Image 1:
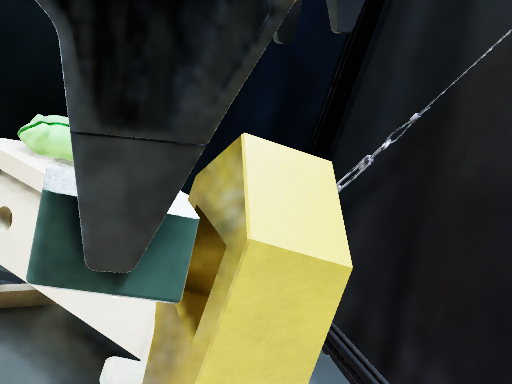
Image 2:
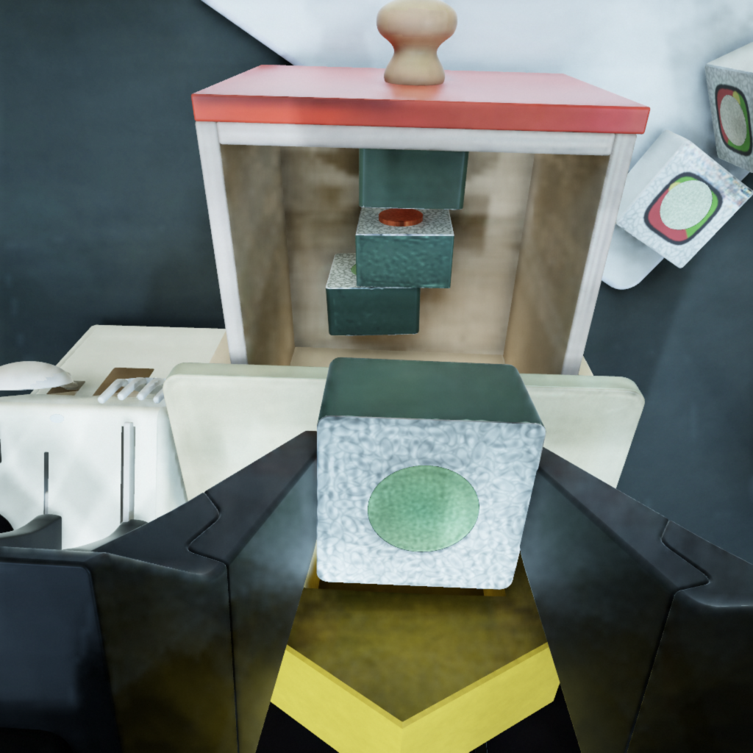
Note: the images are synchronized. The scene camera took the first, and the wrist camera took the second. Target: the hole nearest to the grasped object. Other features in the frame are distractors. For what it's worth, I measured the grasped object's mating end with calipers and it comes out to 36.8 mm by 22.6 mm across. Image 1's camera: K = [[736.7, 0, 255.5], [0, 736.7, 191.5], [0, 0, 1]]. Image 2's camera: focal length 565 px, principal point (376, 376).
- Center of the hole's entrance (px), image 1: (194, 268)
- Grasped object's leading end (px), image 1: (182, 242)
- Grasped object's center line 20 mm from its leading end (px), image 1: (105, 230)
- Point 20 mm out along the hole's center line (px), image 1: (120, 248)
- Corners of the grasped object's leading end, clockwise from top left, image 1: (181, 189), (202, 219), (183, 305), (165, 262)
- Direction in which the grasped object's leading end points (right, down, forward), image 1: [0.95, 0.18, 0.27]
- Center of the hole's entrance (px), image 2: (404, 540)
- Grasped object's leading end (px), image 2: (411, 545)
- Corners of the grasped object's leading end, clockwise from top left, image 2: (328, 507), (491, 513), (510, 591), (318, 583)
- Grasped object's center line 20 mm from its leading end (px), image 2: (418, 465)
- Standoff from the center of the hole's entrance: 4.9 mm
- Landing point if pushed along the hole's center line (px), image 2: (410, 561)
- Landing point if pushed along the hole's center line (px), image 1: (199, 247)

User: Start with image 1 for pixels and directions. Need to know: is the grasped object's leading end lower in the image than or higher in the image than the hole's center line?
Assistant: Higher

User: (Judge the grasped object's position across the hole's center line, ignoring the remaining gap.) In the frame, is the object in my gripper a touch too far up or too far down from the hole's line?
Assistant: up

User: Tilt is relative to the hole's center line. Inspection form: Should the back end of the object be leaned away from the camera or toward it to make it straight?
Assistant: The back end should be leaned 3° toward the camera.

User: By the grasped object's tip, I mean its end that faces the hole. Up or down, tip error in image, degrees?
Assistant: Up 6°

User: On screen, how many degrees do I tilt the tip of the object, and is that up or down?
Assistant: 6°, down

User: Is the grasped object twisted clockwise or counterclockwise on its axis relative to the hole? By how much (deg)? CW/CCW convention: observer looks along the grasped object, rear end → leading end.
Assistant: 2 deg counterclockwise

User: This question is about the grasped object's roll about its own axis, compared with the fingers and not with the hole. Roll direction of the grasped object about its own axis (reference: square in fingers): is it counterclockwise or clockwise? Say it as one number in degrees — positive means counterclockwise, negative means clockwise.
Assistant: +1

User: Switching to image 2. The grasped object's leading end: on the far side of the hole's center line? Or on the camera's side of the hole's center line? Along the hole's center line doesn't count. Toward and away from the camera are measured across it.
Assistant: Camera's side

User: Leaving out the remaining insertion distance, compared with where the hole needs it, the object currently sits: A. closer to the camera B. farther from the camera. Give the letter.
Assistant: A
